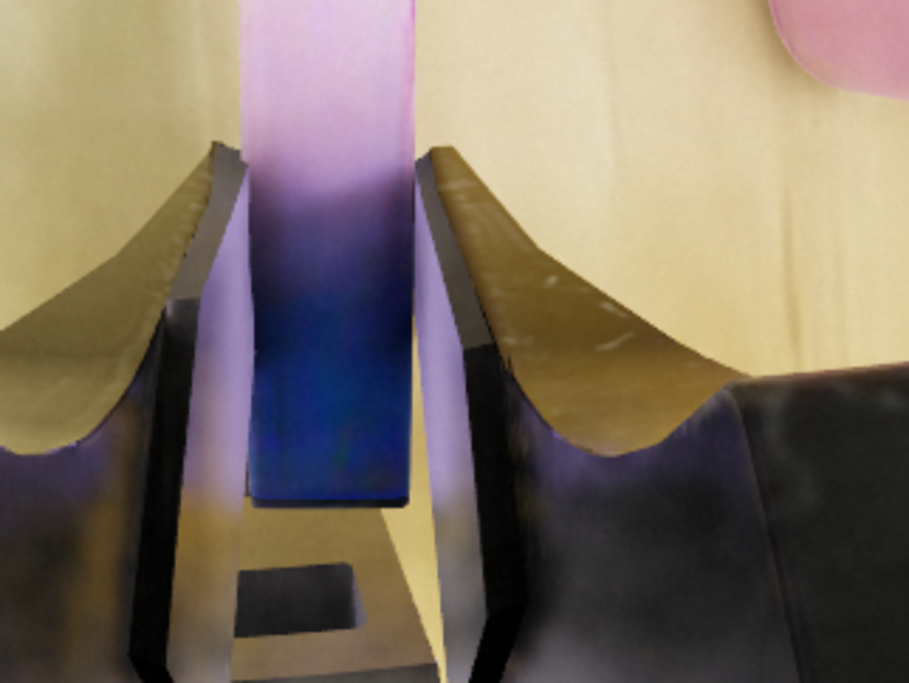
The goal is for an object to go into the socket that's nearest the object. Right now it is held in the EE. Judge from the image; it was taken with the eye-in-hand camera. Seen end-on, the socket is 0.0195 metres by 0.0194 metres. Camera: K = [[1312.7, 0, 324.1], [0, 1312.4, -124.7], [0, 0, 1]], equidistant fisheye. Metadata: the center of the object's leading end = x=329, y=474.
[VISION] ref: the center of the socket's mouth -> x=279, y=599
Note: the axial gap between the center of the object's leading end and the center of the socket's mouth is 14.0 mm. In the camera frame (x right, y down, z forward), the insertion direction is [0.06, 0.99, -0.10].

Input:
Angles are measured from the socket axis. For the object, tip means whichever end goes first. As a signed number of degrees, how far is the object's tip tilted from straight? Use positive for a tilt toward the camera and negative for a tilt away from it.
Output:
-7.9°
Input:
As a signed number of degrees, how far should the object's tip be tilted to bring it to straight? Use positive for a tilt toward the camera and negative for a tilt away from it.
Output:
+7.9°
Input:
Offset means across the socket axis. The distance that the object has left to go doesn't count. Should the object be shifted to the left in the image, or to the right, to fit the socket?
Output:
It should be shifted to the left.
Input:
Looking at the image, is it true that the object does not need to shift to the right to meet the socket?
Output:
Yes
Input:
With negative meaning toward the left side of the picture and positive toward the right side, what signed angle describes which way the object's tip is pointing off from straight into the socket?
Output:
-2.8°
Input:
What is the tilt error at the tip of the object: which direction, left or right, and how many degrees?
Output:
Left, 2.8°
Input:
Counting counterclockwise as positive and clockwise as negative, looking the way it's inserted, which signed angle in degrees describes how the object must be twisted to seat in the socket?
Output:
5.3°
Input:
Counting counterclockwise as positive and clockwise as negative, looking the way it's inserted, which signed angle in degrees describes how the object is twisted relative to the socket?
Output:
-5.3°
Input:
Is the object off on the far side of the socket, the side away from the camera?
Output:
Yes
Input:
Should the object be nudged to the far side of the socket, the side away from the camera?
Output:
No
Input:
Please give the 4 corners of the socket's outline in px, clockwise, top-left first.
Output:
x=198, y=573, x=351, y=561, x=369, y=627, x=197, y=640
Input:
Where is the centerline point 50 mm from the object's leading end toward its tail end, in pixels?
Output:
x=327, y=80
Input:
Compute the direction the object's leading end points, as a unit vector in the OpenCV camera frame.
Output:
[0.01, 1.00, 0.04]
